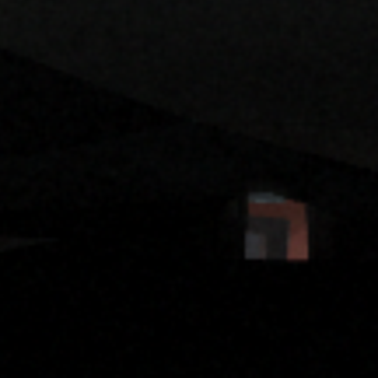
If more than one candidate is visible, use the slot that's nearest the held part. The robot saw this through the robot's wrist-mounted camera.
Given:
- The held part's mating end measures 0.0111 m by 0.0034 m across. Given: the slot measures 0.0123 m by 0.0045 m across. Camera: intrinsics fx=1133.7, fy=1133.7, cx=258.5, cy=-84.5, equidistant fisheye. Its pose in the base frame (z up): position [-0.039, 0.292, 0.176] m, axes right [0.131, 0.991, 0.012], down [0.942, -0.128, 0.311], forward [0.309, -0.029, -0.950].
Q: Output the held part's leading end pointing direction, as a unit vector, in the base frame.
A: [0.96, -0.19, -0.21]
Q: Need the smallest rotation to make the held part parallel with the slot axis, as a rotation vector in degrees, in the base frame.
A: [1, 8, -2]
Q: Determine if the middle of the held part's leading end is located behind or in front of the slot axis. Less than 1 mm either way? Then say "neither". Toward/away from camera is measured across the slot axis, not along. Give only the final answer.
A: In front
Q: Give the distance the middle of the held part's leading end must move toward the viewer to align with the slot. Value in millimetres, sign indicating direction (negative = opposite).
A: -2.5
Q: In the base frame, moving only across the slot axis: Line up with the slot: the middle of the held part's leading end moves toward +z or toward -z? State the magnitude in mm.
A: -z, 2.5 mm
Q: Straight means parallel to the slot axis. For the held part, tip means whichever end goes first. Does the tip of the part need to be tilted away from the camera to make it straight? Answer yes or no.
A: yes
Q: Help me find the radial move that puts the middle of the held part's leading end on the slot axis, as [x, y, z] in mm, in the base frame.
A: [-1.6, -2.9, -2.5]
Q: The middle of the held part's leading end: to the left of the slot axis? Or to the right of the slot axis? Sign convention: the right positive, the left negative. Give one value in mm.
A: +3.3
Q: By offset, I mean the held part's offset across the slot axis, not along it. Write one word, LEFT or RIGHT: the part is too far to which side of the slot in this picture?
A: RIGHT
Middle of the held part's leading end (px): [248, 196]
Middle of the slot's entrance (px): [218, 242]
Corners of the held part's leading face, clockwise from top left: [208, 185], [288, 189], [289, 206], [207, 202]
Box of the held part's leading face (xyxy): [207, 185, 289, 206]
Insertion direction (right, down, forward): [-0.09, 0.78, 0.62]
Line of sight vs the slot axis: 35 degrees
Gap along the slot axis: 15.2 mm
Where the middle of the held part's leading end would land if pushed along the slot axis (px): [239, 259]
